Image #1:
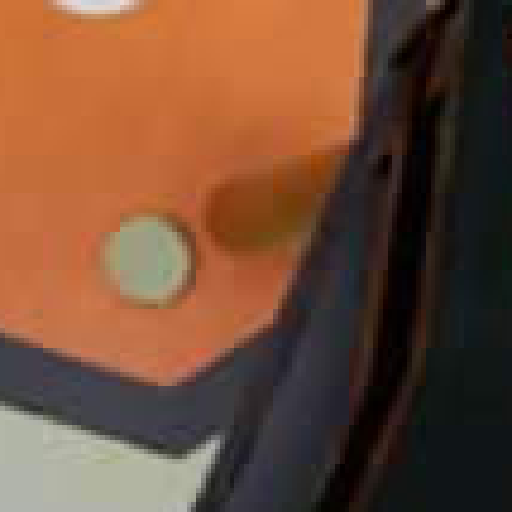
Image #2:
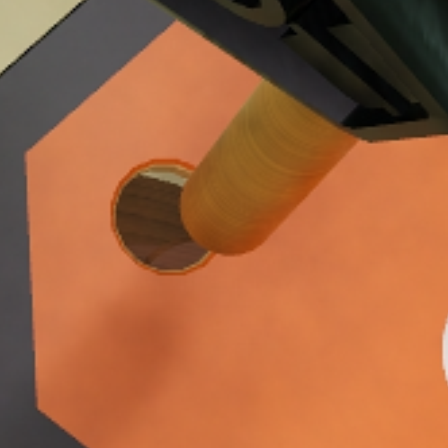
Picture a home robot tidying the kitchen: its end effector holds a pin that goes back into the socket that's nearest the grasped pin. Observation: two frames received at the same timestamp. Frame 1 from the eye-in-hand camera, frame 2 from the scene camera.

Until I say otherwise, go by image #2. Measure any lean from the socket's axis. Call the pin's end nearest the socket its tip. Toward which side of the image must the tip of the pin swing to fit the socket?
Left
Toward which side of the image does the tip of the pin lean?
Right
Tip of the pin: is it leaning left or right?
Right.
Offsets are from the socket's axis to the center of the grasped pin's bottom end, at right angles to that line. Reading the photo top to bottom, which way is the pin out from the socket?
Toward the bottom
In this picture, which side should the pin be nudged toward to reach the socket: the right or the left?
It should be nudged toward the right.
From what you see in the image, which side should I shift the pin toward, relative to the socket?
The right
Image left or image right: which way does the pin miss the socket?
Image left
